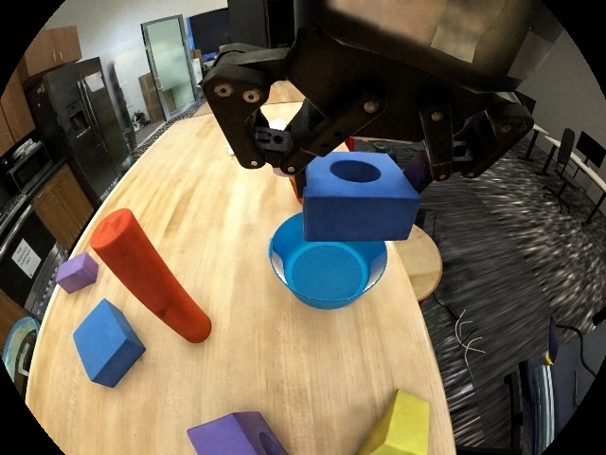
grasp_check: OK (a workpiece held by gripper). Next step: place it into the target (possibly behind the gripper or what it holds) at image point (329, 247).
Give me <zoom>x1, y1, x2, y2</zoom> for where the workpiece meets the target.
<zoom>240, 120, 490, 370</zoom>
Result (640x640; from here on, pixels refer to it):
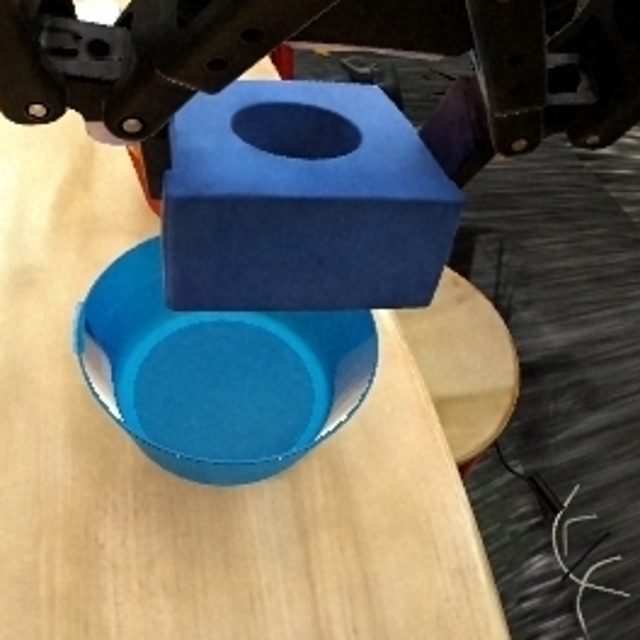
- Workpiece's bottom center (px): (281, 232)
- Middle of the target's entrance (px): (230, 325)
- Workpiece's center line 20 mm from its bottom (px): (288, 177)
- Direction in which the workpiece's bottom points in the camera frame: [0.01, 0.78, 0.63]
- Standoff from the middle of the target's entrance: 54 mm
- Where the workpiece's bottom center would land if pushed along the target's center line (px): (265, 337)
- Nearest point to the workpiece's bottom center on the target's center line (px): (238, 219)

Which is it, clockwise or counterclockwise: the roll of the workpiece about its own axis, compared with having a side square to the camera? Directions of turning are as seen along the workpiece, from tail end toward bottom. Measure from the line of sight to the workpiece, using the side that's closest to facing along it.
Counterclockwise

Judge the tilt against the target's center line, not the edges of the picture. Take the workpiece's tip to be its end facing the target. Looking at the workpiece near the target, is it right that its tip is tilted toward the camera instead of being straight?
Yes

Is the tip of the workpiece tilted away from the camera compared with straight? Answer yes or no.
no

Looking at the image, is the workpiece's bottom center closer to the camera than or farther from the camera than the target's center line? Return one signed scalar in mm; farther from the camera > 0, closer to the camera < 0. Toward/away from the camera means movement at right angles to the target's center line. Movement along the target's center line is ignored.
-4

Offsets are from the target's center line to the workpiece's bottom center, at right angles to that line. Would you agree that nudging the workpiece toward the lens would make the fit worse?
Yes
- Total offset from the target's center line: 15 mm
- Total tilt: 7 deg
